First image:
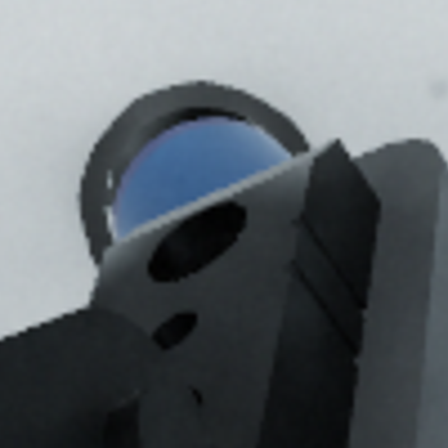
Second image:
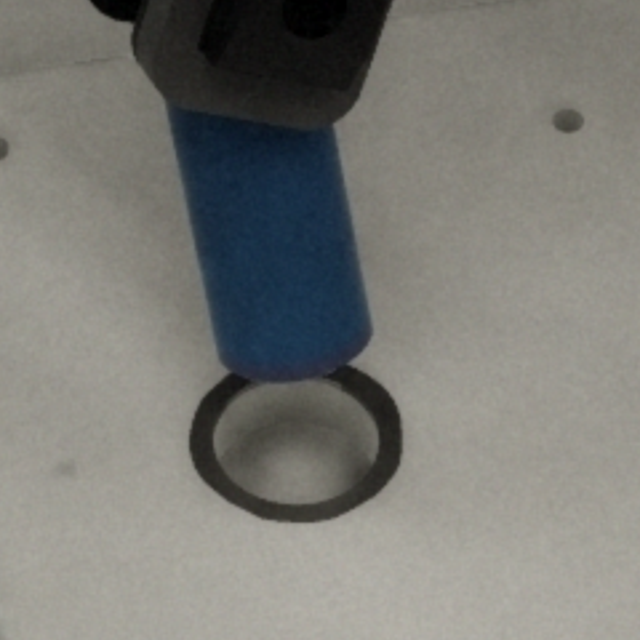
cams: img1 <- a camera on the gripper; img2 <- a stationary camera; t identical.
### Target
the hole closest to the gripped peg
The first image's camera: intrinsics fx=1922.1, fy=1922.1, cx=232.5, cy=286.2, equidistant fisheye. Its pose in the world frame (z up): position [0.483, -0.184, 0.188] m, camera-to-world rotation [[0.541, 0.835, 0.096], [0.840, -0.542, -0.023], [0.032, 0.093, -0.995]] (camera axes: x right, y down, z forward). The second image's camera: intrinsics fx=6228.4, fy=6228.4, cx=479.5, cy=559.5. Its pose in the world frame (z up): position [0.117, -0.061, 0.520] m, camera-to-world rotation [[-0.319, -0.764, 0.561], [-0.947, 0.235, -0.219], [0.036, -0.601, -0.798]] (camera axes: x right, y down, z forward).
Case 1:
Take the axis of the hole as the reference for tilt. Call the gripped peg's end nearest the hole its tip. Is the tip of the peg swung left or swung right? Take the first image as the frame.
It's swung left.
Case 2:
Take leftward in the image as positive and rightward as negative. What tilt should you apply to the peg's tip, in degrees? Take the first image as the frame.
-15°
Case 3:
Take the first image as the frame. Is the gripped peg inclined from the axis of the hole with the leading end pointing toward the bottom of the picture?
No
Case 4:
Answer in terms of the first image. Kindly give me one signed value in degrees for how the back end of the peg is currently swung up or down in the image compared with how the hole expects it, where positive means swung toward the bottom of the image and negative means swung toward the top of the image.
+16°
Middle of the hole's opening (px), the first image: (201, 202)
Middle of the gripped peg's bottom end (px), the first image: (206, 209)
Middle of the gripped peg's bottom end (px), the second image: (295, 343)
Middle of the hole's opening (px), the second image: (296, 438)
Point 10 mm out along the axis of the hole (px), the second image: (297, 377)
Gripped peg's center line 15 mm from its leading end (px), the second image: (270, 216)
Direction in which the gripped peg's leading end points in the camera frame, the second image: [0.15, 0.83, 0.54]
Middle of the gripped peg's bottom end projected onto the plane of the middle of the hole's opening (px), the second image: (293, 439)
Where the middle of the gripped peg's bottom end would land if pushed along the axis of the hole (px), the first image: (203, 200)
